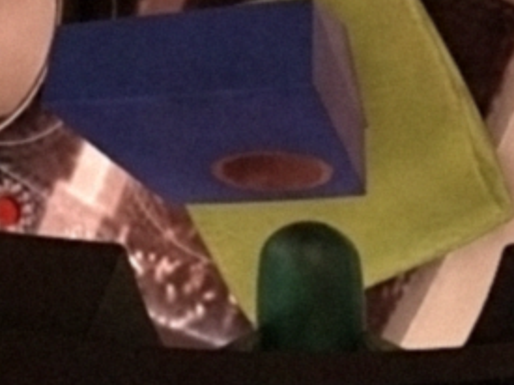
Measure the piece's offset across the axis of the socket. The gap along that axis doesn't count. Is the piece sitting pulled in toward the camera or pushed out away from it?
Pulled in toward the camera, 3 mm.
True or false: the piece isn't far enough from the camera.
True
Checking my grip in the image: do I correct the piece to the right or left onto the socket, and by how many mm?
Left, 10 mm
